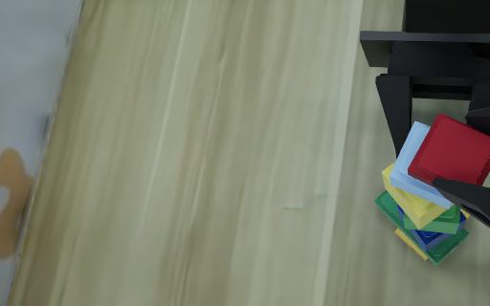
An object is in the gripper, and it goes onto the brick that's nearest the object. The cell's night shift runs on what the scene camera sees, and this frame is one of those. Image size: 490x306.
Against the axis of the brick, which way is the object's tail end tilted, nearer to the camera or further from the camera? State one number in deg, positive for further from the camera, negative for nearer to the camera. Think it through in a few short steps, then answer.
Lower end at [454, 161]
10 mm back along its center line: [455, 155]
If it were straight, that would be at [455, 155]
The difference has a component of 0.2 px further from the camera
At about 2.1 px/mm, that's 0.2 / 2.1 = 0.1 mm
Its tail end leans asin(0.1 / 10) = 1° that way, so its lower end points nearer to the camera
So: +1
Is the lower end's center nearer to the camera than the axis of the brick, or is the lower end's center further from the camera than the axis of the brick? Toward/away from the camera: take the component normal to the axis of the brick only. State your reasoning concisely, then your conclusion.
Lower end at [454, 161], brick at [432, 157]
Gap along the axis ≈ 4.2 mm
Pushed straight on, it lands at [453, 163]
Its miss has a component of 4.4 px nearer to the camera
Scale that way ≈ 1.99 px/mm
Offset = 4.4 / 1.99 = 2.2 mm
So: nearer
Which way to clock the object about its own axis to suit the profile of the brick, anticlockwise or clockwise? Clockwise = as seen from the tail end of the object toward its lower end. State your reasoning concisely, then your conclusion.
Across its lower end, its midline runs from [422, 146] to [487, 176]
Matched to the brick, that would run from [421, 148] to [488, 174]
So it's rolled about 4° clockwise
So: anticlockwise
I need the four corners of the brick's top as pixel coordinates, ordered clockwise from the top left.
[417, 123], [471, 143], [448, 192], [395, 171]
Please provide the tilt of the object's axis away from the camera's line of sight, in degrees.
17°
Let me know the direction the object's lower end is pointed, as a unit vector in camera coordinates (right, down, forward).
[0.27, 0.30, 0.92]
